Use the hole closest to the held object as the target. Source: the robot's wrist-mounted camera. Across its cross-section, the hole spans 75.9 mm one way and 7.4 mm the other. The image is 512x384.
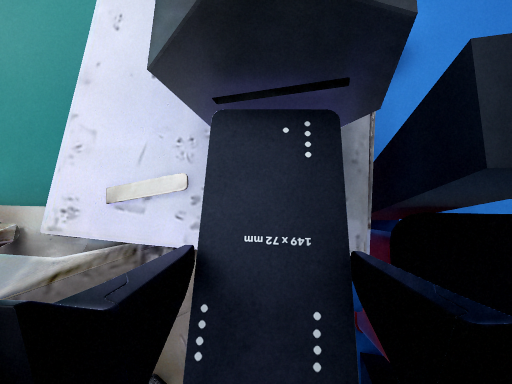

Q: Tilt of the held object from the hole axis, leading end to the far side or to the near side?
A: Far side
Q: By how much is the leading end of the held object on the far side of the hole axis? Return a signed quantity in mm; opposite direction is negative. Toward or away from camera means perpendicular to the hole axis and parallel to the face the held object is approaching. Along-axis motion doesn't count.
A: +3
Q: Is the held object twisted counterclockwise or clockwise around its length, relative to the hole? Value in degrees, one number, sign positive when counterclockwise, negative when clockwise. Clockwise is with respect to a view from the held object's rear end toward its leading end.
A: -14.0
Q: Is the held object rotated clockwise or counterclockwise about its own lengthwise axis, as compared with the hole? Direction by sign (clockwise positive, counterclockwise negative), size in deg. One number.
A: +14.0
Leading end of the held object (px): (274, 109)
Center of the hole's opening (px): (276, 92)
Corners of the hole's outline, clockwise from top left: (211, 97), (350, 77), (349, 86), (216, 104)
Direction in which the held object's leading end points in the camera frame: [0.04, -0.96, 0.29]
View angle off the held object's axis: 54.0°
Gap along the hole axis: 9 mm
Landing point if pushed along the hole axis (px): (275, 95)
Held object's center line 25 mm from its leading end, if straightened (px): (273, 152)
